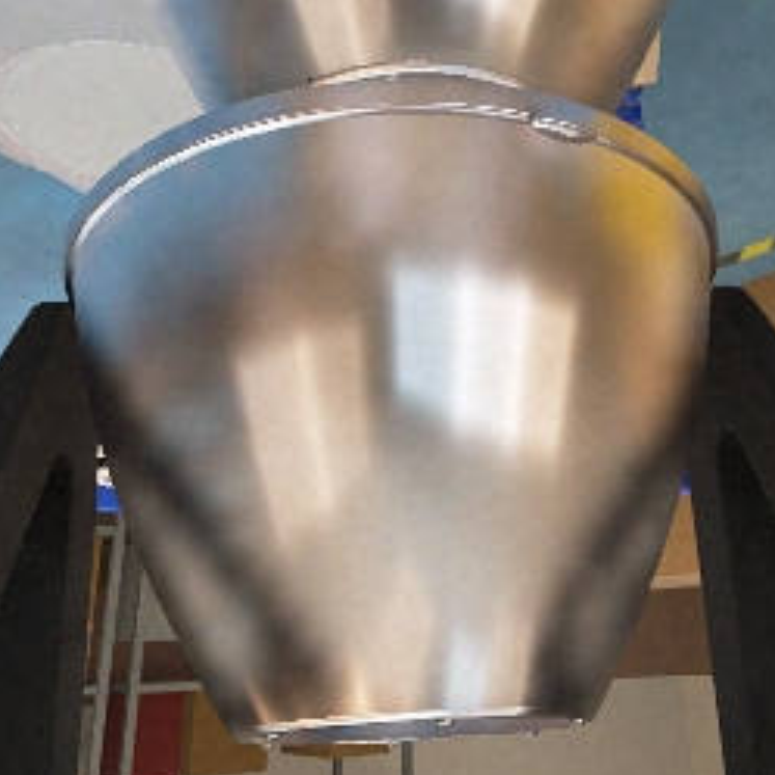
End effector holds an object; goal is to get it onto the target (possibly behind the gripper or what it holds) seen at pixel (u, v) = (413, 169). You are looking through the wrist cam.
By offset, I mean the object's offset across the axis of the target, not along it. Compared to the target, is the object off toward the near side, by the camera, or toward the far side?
Toward the far side, 20.1 mm.

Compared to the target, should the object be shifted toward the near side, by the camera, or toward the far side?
Toward the near side, 20.1 mm.

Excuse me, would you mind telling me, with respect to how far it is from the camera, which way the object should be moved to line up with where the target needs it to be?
Nearer the camera

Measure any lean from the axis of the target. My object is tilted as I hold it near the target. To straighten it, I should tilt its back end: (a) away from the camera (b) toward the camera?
a

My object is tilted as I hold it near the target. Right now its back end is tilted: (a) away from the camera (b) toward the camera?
b

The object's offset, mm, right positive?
-2.0 mm

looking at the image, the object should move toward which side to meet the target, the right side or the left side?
the right side

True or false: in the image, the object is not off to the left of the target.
False

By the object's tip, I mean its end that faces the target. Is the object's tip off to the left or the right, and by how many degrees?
The left, 2°

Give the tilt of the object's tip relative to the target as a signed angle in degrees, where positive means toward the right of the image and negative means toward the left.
-2°

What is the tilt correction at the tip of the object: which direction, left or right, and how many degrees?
Right, 2°
